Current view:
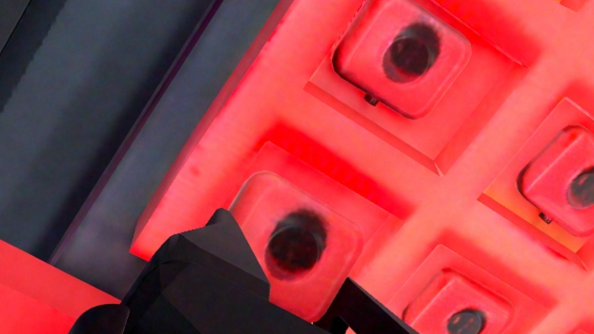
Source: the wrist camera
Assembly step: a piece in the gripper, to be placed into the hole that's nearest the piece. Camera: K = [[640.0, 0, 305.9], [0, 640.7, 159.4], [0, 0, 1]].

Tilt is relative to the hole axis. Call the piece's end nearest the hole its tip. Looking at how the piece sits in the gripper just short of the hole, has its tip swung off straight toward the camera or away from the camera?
Its tip has swung 16° away from the camera.

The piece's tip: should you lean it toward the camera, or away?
toward

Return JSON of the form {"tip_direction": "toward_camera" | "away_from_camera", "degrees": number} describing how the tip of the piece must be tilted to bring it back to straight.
{"tip_direction": "toward_camera", "degrees": 16}

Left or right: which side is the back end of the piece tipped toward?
Right

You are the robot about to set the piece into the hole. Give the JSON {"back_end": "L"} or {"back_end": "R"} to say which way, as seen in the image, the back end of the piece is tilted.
{"back_end": "R"}

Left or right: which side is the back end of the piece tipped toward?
Right

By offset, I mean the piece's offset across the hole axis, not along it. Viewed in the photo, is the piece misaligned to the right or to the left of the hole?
Left

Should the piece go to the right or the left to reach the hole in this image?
The right

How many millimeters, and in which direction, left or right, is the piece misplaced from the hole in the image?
6.5 mm, left

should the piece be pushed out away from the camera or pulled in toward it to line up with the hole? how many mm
pushed out away from the camera, 19.6 mm
